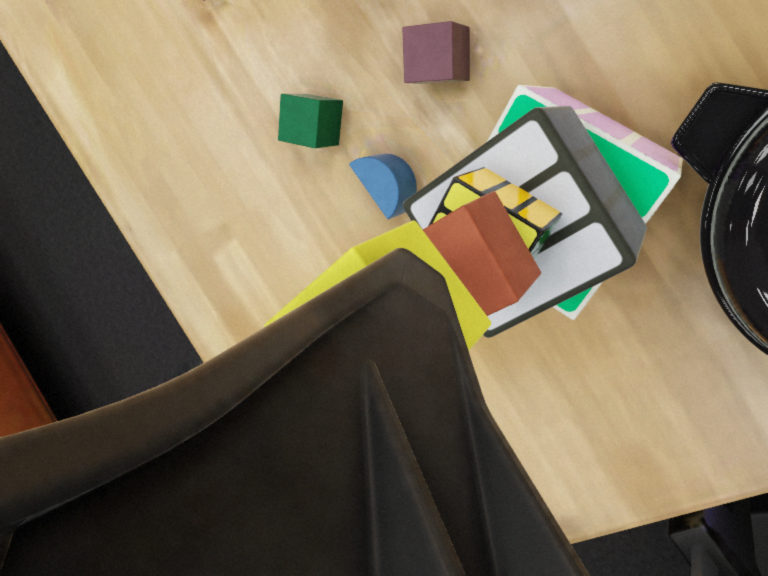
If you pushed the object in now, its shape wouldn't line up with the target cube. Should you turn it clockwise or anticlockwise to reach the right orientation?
Turn it clockwise.
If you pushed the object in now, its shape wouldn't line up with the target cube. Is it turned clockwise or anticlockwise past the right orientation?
It's turned anticlockwise past it.
